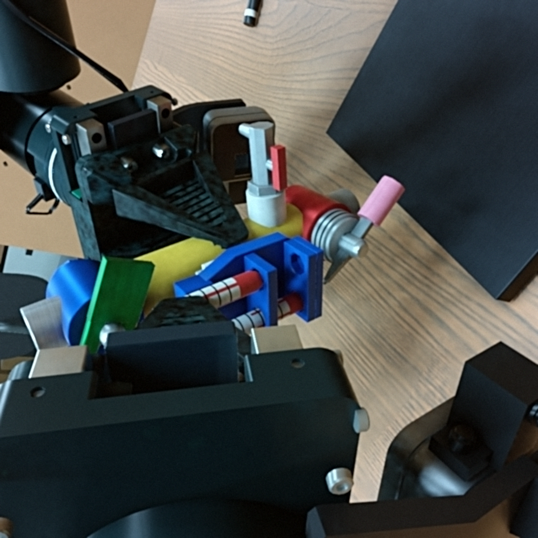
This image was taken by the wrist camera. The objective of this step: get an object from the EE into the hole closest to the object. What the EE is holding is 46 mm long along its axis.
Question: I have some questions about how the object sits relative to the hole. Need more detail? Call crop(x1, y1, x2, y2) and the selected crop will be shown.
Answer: crop(180, 230, 280, 330)
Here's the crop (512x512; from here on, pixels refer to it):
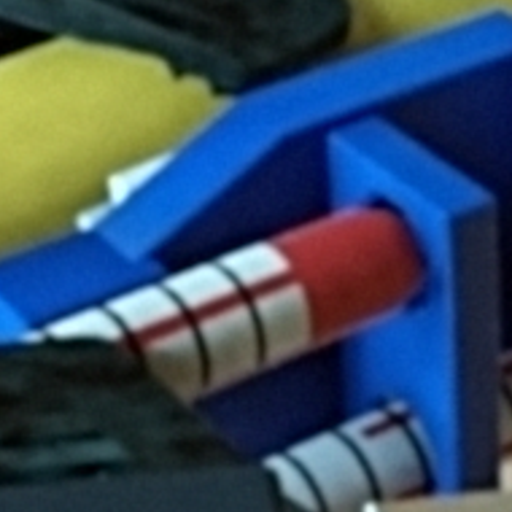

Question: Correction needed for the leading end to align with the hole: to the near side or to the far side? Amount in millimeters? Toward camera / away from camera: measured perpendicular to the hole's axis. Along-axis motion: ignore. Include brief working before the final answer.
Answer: Leading end at (400, 250), hole at (393, 255)
Gap along the axis ≈ 0.7 mm
Pushed straight in, it lands at (407, 247)
Its miss has a component of 16.7 px to the near side
Scale that way ≈ 5.47 px/mm
Offset = 16.7 / 5.47 = 3.1 mm
Answer: Far side, 3.1 mm
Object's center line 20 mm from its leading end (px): (190, 336)
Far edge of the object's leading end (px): (378, 259)
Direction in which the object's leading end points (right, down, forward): [0.79, -0.32, 0.52]
